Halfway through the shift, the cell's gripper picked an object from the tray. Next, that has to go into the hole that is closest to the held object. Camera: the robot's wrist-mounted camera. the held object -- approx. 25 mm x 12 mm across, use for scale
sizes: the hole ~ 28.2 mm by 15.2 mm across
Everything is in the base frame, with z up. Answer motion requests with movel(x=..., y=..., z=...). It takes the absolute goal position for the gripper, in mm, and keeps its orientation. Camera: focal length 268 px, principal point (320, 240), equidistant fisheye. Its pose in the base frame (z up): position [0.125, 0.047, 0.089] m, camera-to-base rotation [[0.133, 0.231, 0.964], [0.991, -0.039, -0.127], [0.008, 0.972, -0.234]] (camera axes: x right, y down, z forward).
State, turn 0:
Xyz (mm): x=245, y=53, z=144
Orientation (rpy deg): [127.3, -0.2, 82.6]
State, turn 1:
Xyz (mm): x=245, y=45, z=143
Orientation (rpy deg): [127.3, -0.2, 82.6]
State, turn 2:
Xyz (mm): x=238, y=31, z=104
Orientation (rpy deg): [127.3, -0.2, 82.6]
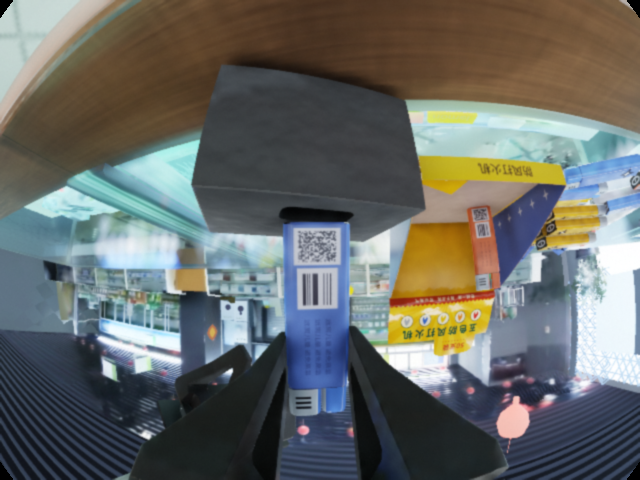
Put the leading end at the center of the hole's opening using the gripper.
movel(x=238, y=31, z=101)
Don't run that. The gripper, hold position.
movel(x=238, y=31, z=104)
